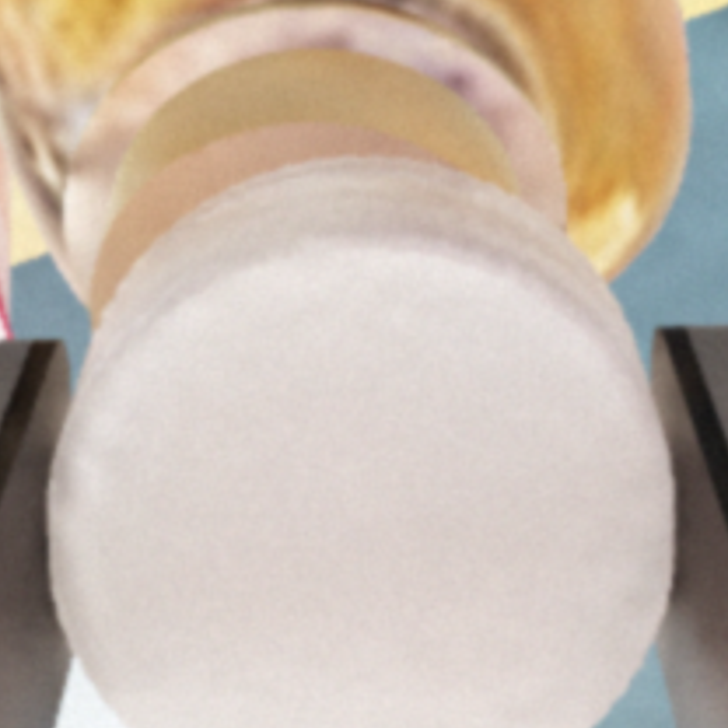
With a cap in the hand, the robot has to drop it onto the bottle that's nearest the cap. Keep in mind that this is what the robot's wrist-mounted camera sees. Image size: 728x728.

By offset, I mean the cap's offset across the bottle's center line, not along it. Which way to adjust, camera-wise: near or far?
Near.

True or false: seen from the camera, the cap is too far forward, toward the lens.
False

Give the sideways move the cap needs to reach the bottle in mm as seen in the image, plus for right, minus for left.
-3.9 mm

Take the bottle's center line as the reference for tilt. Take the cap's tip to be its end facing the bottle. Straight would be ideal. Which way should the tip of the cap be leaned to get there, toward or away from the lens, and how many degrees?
Toward the lens, 16.1°

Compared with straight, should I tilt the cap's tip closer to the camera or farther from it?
Closer to the camera.

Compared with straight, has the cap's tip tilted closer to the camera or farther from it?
Farther from the camera.
